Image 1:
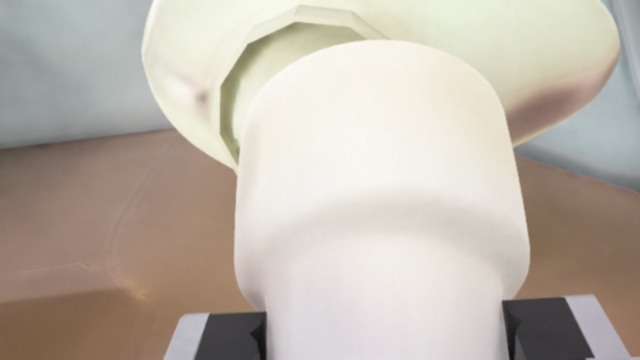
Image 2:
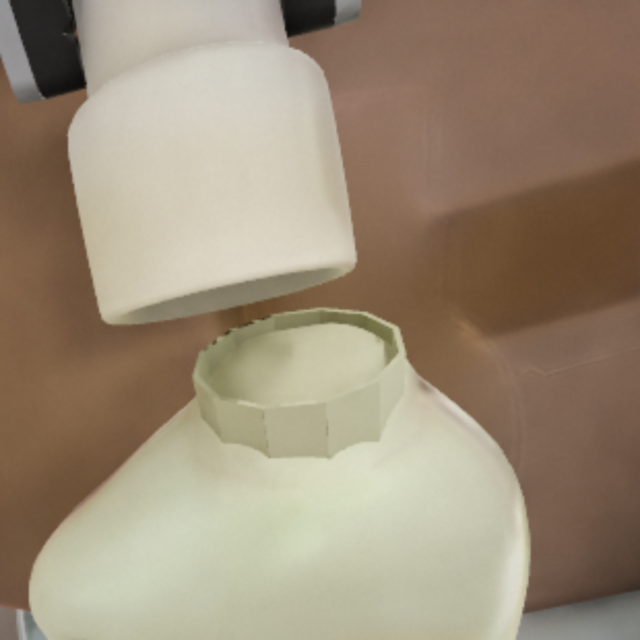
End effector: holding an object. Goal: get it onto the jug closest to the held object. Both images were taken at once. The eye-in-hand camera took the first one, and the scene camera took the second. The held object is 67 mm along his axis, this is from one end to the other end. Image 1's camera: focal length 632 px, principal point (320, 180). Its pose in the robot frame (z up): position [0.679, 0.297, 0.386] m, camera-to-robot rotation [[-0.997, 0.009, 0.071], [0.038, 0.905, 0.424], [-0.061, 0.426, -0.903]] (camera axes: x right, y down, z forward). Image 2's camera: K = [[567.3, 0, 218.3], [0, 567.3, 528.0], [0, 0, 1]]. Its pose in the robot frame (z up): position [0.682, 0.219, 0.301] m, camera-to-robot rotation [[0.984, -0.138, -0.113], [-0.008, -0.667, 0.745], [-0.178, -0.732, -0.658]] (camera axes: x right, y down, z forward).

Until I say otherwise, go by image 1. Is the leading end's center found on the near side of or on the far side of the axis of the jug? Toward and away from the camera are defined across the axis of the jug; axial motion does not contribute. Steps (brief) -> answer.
Image 1: leading end at (372, 141), jug at (314, 120)
Image 2: leading end at (228, 299), jug at (295, 352)
Let g be the gap along the axis, d the offset away from image 1's camera, and s the offset to the right in image 1
s ≈ 13.9 mm
In image 1 it looks 2.1 mm out along the axis: 0.35 g + 0.93 d - 0.12 s = 2.1
In image 2 it looks 13.5 mm out along the axis: 0.9 g + 0.43 d + 0.02 s = 13.5
Solving: g = 15.6 mm, d = -1.8 mm
=> Near side
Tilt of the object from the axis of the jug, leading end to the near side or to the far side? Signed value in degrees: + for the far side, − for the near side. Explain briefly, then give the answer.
Leading end at (372, 141)
50 mm back along its center line: (384, 351)
If it were straight, that would be at (376, 263)
The difference has a component of 103.0 px to the far side
At about 5.06 px/mm, that's 103.0 / 5.06 = 20.4 mm
Its rear end leans asin(20.4 / 50) = 24° that way, so its leading end points to the near side
=> -24
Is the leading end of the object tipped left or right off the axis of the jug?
Left
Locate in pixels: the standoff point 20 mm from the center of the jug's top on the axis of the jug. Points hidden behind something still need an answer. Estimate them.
(308, 151)
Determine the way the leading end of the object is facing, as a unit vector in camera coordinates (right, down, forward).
[0.01, -0.76, 0.65]
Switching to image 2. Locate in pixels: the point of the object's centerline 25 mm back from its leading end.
(206, 177)
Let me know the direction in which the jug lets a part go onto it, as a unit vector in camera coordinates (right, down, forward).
[0.18, 0.73, 0.66]
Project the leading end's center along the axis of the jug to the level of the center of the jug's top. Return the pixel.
(238, 362)
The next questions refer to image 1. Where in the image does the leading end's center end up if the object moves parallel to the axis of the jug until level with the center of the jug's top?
(371, 118)
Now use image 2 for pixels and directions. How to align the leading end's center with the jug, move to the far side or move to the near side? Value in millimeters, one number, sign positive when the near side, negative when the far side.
-0.5
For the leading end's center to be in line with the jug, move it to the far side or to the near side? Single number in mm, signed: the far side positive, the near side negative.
0.5
